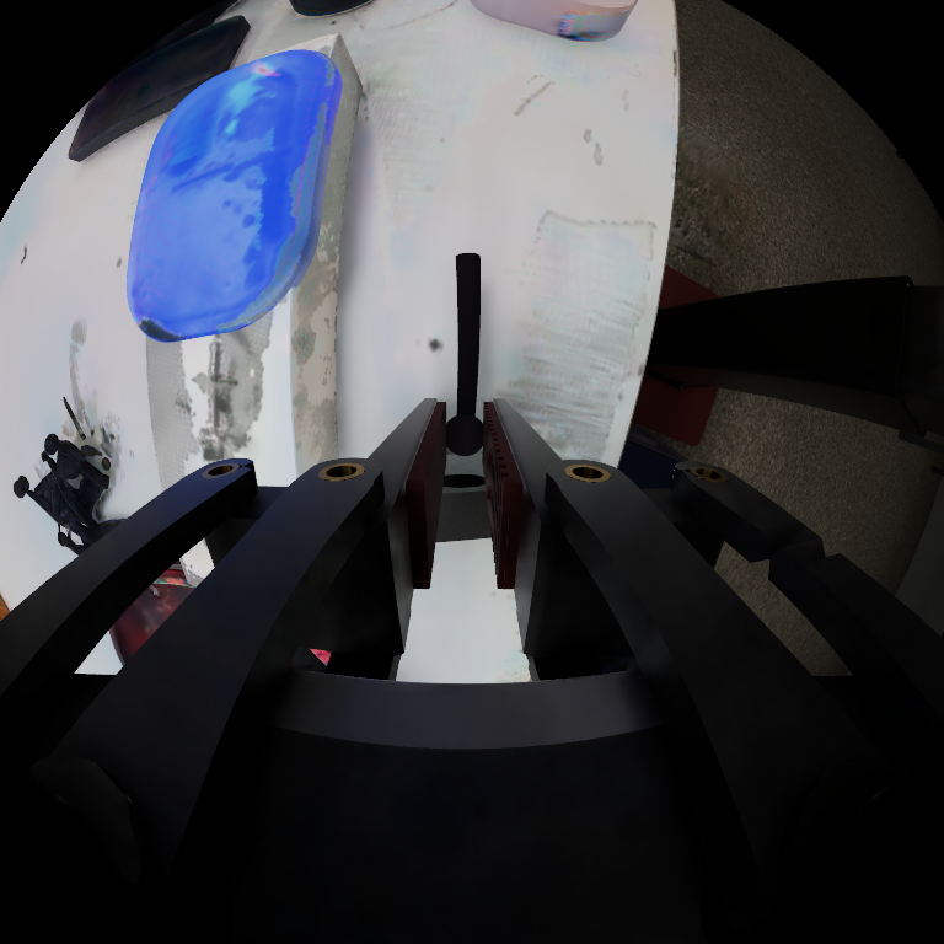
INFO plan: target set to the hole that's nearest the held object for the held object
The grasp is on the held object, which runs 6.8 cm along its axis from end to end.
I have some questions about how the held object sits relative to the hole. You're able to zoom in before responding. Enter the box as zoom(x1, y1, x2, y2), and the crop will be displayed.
zoom(340, 280, 590, 530)
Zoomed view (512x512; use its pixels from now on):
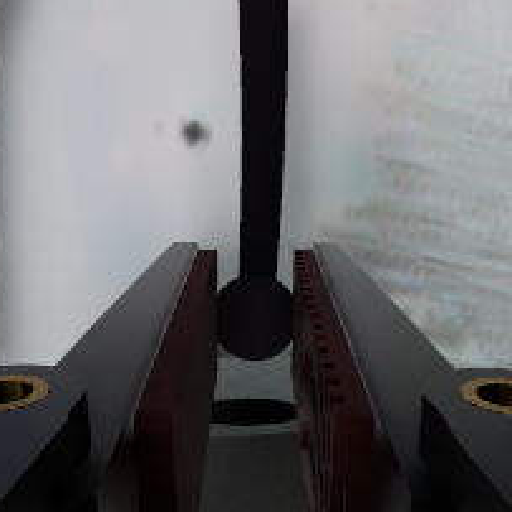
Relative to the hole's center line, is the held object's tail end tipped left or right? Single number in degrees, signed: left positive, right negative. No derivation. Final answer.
-1
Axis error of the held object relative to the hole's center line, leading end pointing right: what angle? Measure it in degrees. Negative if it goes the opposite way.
-1
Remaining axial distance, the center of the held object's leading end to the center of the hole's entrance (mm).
9.5 mm
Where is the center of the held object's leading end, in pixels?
(254, 361)
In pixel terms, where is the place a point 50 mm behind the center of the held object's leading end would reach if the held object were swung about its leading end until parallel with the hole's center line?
(250, 54)
